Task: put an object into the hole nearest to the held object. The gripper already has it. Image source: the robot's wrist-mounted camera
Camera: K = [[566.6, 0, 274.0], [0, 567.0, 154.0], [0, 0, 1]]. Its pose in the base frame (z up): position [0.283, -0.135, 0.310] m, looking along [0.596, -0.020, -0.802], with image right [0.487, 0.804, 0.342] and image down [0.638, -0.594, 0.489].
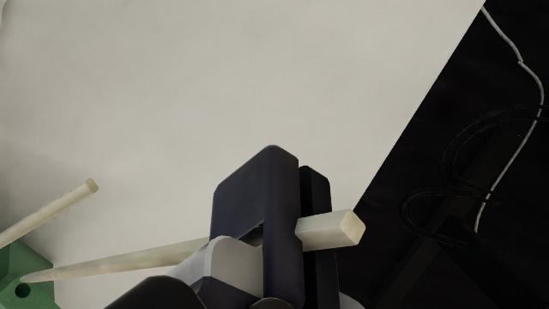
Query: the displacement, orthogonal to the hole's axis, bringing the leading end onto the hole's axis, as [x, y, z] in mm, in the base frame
[3.2, -2.3, 3.4]
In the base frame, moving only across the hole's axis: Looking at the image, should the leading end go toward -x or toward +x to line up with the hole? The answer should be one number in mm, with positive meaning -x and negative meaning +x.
-3.2
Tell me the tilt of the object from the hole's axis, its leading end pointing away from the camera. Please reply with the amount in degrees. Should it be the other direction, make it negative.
1
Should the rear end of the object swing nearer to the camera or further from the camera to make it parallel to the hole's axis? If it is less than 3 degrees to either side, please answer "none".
none
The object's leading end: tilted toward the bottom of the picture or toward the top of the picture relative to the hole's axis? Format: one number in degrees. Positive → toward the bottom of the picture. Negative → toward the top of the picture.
0
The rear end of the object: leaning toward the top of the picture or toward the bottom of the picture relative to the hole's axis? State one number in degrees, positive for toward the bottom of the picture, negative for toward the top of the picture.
0
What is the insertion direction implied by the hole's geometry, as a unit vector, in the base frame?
[0.28, -0.64, -0.71]
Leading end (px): (21, 279)
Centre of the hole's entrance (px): (22, 290)
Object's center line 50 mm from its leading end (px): (53, 274)
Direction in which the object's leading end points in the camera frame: [-0.60, 0.21, 0.77]
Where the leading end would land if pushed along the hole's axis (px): (21, 279)
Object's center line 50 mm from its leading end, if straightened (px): (56, 273)
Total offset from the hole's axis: 5.3 mm
